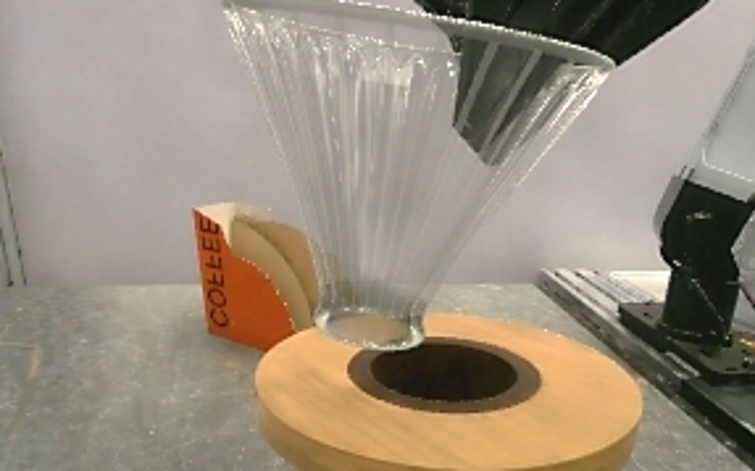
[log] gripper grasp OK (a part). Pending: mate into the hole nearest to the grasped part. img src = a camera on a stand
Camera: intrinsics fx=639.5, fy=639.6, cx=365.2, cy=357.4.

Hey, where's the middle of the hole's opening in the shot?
(442, 369)
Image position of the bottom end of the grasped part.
(369, 329)
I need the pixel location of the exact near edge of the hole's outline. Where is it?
(445, 400)
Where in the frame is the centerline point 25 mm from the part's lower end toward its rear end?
(382, 247)
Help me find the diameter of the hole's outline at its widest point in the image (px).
145
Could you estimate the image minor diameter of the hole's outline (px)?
57
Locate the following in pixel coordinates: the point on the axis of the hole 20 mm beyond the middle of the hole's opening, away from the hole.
(446, 310)
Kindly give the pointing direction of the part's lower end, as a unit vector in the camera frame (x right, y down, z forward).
[-0.15, 0.91, 0.39]
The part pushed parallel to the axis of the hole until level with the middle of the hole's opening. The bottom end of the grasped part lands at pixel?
(368, 380)
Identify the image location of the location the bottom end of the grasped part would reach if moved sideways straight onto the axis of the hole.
(446, 320)
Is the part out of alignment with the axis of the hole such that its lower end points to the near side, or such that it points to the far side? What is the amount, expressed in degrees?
0.5° to the far side
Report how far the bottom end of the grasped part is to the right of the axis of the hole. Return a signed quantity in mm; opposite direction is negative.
-23.3
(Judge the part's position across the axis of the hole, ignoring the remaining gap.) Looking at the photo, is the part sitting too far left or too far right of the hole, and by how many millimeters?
Too far left, 23.3 mm
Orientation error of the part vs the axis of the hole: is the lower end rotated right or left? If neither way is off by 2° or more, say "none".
Left
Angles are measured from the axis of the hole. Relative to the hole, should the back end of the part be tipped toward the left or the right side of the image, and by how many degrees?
Toward the left side, 7.8 degrees
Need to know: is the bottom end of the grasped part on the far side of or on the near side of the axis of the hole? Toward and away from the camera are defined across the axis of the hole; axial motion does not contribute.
Near side
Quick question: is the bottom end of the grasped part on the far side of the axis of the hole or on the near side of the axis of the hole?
Near side
